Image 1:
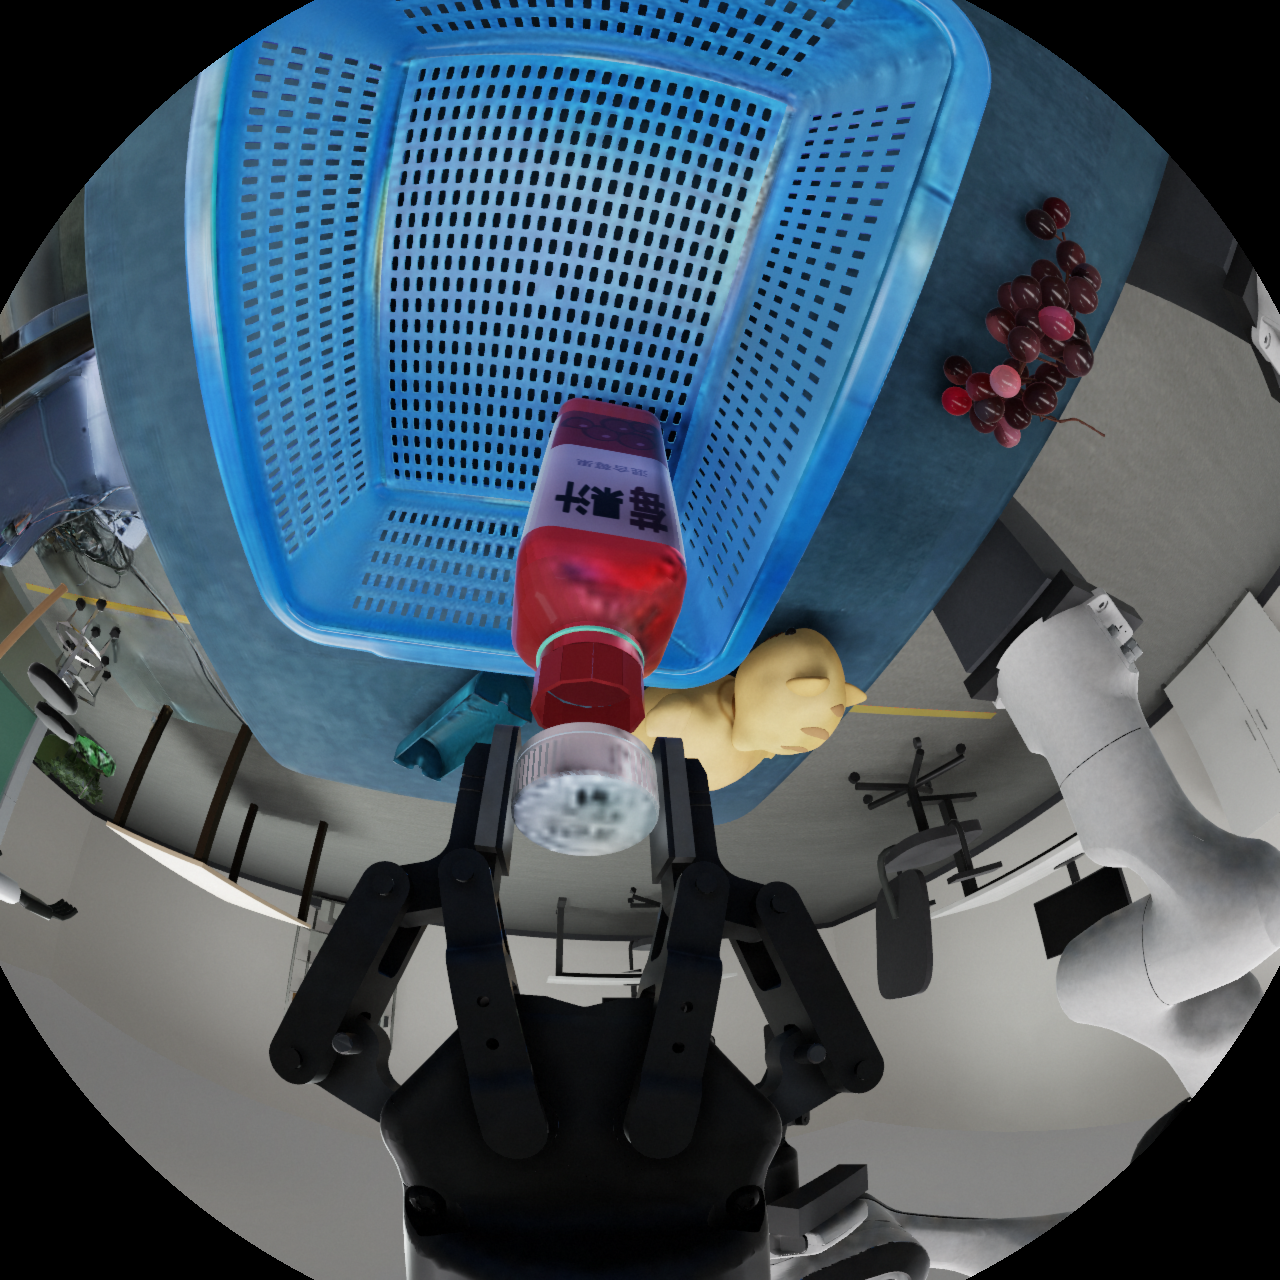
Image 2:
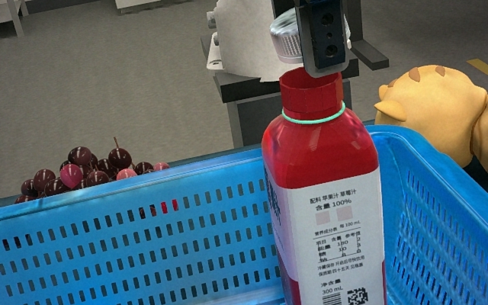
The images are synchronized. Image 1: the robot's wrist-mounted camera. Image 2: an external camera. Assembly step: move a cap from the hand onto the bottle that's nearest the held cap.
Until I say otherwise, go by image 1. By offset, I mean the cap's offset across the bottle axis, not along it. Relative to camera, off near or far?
Far

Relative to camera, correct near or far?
Near

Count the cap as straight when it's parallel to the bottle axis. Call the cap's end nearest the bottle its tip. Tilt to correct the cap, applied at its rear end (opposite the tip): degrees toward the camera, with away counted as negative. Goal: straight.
-13°

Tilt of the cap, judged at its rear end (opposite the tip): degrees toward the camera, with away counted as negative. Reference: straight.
13°

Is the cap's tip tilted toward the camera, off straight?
No.
